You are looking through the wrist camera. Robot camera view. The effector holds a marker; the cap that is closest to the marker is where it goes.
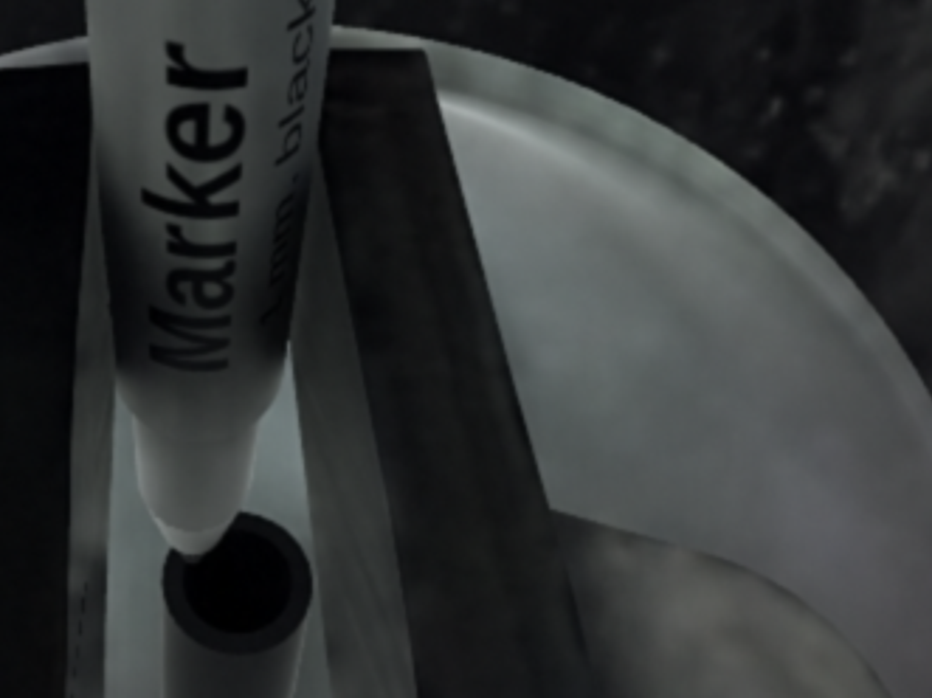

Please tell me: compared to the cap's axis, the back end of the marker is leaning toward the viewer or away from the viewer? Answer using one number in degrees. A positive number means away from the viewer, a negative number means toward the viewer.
-12
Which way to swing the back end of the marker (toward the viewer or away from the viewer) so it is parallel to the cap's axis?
Away
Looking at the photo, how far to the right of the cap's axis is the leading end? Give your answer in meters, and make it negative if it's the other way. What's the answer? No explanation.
-0.004
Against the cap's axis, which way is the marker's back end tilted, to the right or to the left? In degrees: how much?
0°
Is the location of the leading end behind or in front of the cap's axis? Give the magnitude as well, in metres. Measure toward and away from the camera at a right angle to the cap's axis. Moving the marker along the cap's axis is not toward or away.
0.000 m
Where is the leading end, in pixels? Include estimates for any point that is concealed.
(192, 555)
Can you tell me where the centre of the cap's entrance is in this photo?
(237, 580)
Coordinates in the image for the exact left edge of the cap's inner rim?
(182, 575)
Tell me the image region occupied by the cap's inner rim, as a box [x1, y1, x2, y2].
[182, 529, 291, 633]
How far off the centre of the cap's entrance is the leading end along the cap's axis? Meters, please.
0.004 m
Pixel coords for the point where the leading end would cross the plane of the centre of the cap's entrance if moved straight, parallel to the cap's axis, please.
(190, 580)
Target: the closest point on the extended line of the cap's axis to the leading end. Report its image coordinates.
(239, 555)
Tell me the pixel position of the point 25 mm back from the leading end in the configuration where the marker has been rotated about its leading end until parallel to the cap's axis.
(203, 361)
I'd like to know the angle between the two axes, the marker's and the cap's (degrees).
12
